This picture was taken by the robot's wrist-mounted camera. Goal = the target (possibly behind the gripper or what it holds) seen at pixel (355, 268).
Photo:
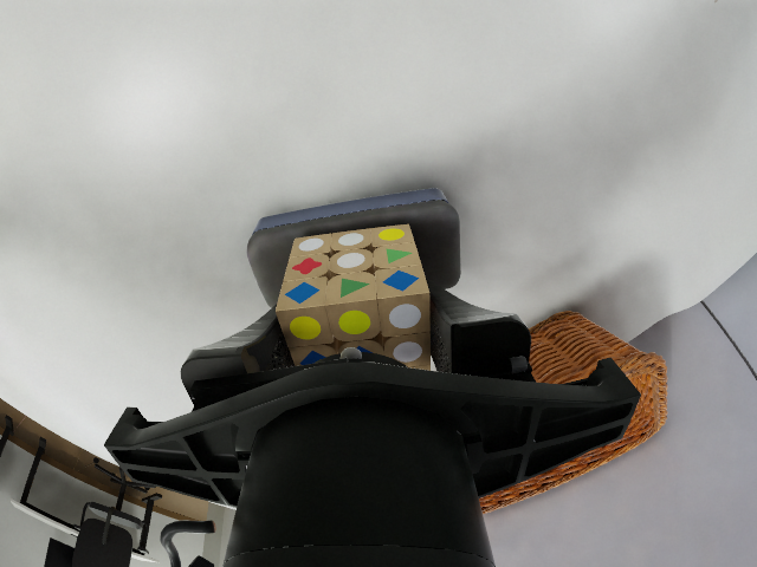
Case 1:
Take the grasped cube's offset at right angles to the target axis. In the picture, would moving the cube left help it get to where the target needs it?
Yes
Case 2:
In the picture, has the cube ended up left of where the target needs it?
No
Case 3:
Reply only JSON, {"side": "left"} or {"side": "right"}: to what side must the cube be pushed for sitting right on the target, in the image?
{"side": "left"}
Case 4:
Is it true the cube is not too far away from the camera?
No
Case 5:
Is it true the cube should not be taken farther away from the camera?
Yes
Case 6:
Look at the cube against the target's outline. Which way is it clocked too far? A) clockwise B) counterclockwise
A
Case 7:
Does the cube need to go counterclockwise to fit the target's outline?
Yes
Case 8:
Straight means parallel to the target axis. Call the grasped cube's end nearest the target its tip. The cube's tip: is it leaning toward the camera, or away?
away
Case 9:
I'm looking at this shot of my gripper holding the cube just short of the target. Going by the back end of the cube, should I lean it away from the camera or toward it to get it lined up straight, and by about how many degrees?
Away from the camera, 5°
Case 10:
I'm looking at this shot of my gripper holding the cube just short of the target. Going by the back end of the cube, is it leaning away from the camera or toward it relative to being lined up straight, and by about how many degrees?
Toward the camera, 5°
